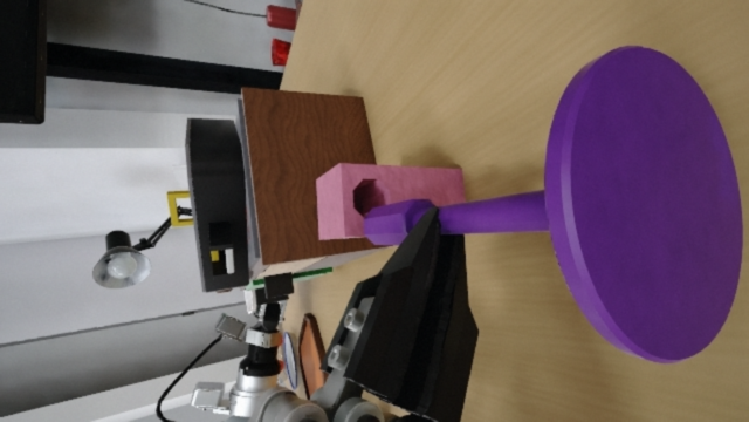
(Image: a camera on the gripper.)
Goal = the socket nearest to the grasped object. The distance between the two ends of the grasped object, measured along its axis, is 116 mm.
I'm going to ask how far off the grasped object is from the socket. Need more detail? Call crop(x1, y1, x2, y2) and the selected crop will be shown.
crop(340, 150, 510, 320)
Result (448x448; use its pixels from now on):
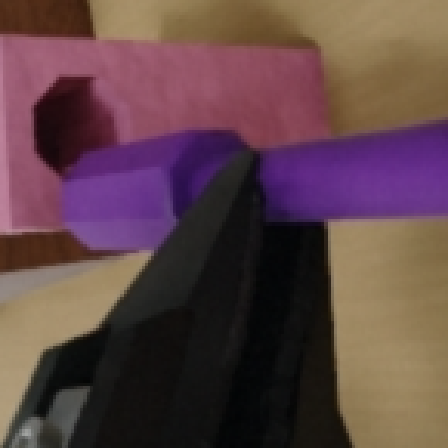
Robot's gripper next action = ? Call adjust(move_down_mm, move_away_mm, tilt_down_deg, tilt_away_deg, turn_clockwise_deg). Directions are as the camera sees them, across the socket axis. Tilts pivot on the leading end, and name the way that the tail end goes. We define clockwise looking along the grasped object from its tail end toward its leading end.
adjust(-14.4, 4.5, -1, 2, 0)
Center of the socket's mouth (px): [83, 129]
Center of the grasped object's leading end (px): [103, 200]
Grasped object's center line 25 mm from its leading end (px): [168, 194]
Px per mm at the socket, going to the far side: 4.4
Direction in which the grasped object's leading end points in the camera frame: [-0.41, 0.08, 0.91]
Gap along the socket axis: 10.2 mm
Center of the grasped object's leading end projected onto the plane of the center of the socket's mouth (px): [80, 203]
